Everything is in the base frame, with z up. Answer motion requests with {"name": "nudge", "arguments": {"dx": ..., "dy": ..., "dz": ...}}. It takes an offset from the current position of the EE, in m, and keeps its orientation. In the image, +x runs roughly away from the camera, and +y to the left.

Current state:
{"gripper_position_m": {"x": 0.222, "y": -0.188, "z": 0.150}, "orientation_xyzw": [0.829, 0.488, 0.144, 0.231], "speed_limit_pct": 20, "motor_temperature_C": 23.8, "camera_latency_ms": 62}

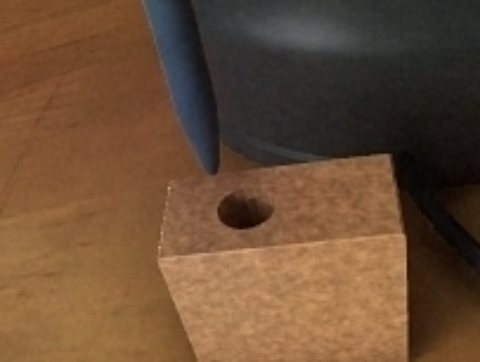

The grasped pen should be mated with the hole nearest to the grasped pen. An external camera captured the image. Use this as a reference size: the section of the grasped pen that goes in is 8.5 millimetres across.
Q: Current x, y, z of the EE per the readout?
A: {"x": 0.222, "y": -0.188, "z": 0.150}
